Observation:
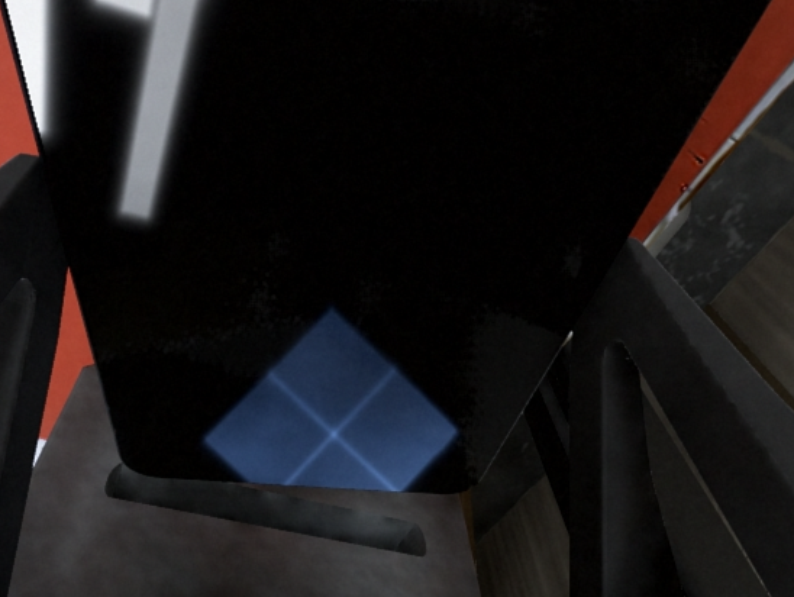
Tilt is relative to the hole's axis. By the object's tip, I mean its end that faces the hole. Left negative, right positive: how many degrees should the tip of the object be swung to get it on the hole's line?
-10°
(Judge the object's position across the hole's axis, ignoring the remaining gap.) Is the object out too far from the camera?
No
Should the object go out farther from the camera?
Yes
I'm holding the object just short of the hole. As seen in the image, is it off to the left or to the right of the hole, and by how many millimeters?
To the right, 0.9 mm
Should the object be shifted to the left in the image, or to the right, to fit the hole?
It should be shifted to the left.
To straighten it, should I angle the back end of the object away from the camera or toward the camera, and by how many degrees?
Away from the camera, 15 degrees
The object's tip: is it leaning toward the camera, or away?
away
